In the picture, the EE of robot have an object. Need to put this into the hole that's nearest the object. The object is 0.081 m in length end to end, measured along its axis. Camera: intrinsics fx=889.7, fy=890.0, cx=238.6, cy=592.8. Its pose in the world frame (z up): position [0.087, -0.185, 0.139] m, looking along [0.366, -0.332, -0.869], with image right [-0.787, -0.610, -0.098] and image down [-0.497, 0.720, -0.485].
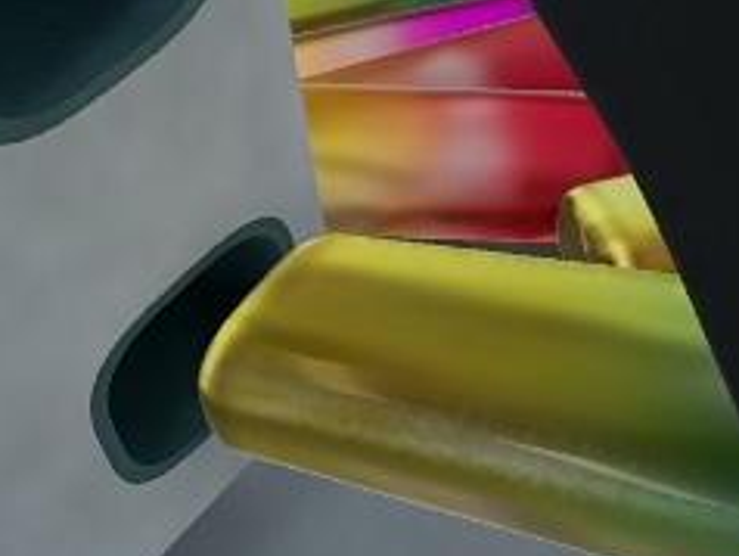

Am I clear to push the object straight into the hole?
Not yet. Tilt the object's tail end 4.7° down in the image and 2.6° toward the camera, pivoting on its leading end. Move the object 2.6 mm down in the image and 3.3 mm away from the camera. Then push it straight in.

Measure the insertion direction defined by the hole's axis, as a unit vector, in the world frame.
[0.98, 0.00, -0.20]

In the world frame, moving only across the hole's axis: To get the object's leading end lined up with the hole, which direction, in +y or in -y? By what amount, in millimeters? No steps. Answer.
-y, 0.2 mm

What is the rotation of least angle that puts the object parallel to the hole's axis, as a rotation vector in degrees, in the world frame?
[-1, -1, -5]

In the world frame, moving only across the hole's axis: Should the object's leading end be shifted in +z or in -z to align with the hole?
-z
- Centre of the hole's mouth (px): (207, 351)
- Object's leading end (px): (263, 336)
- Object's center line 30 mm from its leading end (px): (640, 411)
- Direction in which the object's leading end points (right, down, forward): [-0.80, -0.31, 0.52]
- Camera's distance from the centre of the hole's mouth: 8.4 cm
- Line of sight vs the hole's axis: 50.0°
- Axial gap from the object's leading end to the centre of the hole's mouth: 8.2 mm
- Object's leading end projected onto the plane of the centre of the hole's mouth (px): (192, 314)
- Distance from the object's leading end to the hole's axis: 4.2 mm
